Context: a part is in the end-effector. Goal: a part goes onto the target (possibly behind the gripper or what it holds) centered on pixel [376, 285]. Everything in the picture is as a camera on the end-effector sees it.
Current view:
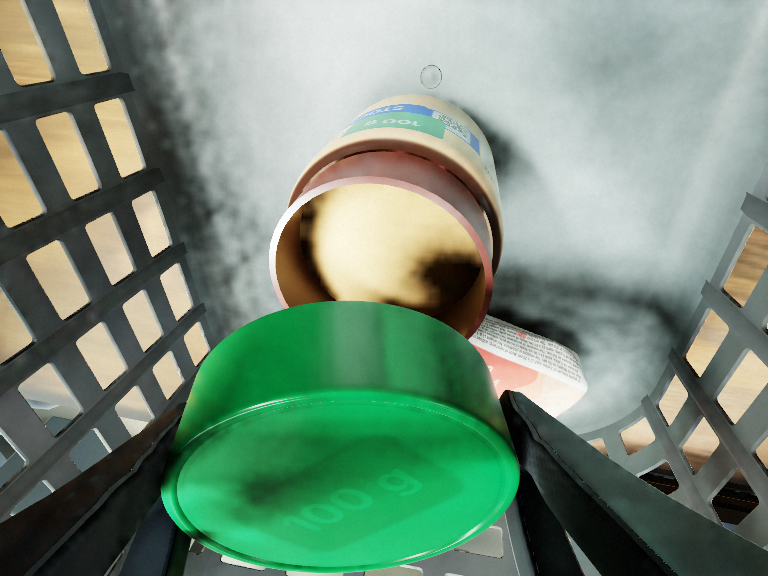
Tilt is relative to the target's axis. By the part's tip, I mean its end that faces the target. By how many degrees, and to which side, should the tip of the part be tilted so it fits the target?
14° to the right

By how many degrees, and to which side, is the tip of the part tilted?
14° to the left

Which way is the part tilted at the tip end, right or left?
Left

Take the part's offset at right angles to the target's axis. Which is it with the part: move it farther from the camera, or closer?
Move it closer to the camera, 16.1 mm.

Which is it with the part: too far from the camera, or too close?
Too far from the camera, 16.1 mm.

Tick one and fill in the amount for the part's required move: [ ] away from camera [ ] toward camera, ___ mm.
Toward camera, 16.1 mm
